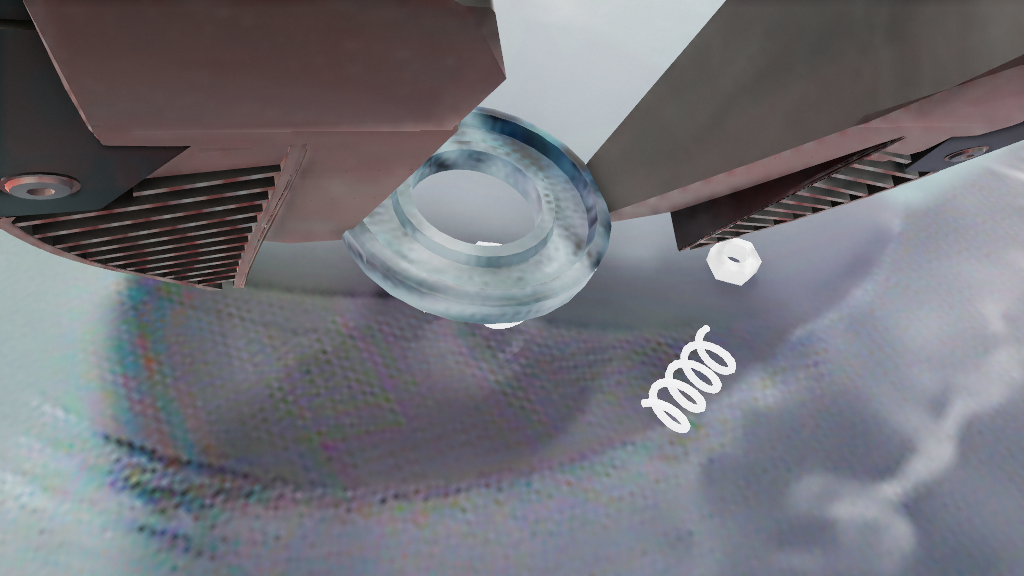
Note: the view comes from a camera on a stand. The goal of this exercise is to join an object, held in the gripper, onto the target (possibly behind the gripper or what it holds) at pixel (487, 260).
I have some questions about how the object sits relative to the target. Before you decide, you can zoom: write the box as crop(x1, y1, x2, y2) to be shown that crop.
crop(230, 10, 640, 420)
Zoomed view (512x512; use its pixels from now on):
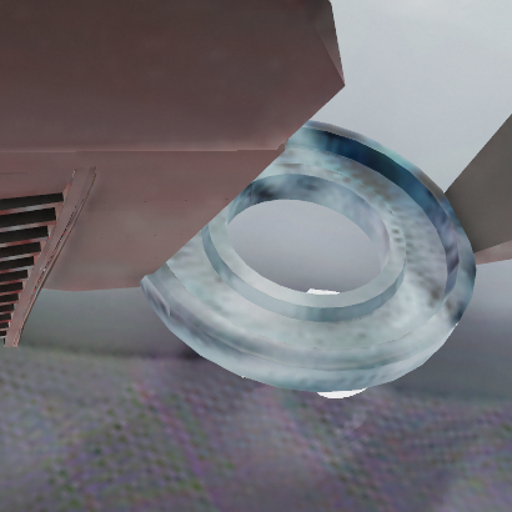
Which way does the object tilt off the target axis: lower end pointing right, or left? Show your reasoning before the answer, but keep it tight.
Lower end at (302, 255)
10 mm back along its center line: (316, 204)
If it were straight, that would be at (302, 204)
The difference has a component of 14.4 px right
At about 7.56 px/mm, that's 14.4 / 7.56 = 1.9 mm
Its upper end leans asin(1.9 / 10) = 11° that way, so its lower end points left
Final answer: left
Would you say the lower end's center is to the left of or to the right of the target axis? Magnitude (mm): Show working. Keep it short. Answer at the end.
Lower end at (302, 255), target at (321, 312)
Gap along the axis ≈ 7.2 mm
Pushed straight on, it lands at (302, 289)
Its miss has a component of 19.1 px left
Scale that way ≈ 6.84 px/mm
Offset = 19.1 / 6.84 = 2.8 mm
Final answer: left, 2.8 mm
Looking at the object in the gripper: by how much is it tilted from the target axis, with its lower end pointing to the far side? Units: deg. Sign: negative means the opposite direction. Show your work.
Lower end at (302, 255)
10 mm back along its center line: (316, 204)
If it were straight, that would be at (302, 204)
The difference has a component of 1.3 px to the far side
At about 5.28 px/mm, that's 1.3 / 5.28 = 0.2 mm
Its upper end leans asin(0.2 / 10) = 1° that way, so its lower end points to the near side
Final answer: -1
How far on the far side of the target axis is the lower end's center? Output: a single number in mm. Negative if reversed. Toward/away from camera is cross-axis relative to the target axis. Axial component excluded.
4.4
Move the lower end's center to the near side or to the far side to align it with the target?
near side
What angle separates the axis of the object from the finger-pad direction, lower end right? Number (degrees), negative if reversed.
1
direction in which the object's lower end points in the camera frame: [-0.23, 0.61, 0.76]
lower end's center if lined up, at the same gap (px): (322, 279)
